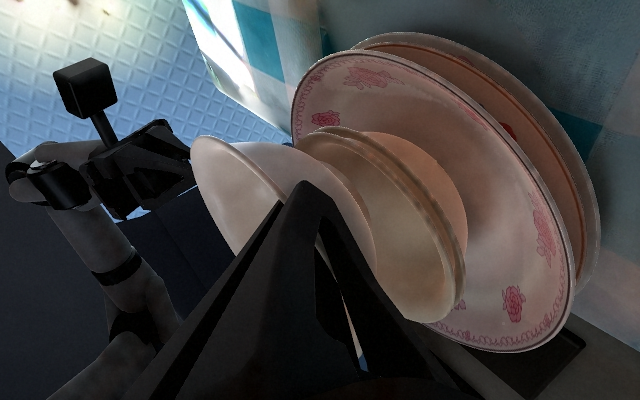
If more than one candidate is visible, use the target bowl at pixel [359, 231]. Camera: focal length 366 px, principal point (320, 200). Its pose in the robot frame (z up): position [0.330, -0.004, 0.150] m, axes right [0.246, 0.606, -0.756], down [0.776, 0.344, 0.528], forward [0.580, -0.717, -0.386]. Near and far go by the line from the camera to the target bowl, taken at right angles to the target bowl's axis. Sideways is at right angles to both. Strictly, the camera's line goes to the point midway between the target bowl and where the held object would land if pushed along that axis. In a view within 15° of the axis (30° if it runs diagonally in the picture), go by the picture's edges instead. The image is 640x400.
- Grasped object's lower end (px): (335, 203)
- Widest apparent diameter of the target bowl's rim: 210 px
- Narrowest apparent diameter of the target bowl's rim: 90 px
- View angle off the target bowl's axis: 65°
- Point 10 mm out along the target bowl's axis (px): (345, 242)
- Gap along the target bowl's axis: 6.2 mm
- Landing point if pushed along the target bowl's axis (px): (344, 196)
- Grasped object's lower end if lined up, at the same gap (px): (350, 238)
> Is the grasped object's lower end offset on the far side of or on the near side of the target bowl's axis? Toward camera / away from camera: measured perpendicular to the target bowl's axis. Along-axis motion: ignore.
Near side
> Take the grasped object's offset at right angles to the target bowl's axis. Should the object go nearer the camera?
No
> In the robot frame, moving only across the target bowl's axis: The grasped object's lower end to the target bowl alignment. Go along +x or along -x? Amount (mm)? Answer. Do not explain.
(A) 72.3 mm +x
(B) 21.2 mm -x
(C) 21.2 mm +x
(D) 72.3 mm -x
C
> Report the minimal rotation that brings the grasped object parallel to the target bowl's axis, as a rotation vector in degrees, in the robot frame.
[3, 2, 0]
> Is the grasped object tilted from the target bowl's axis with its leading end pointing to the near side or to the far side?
Far side
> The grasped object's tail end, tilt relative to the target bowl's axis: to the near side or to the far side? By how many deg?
3° to the near side
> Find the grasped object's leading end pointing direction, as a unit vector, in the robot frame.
[0.03, -0.05, -1.00]
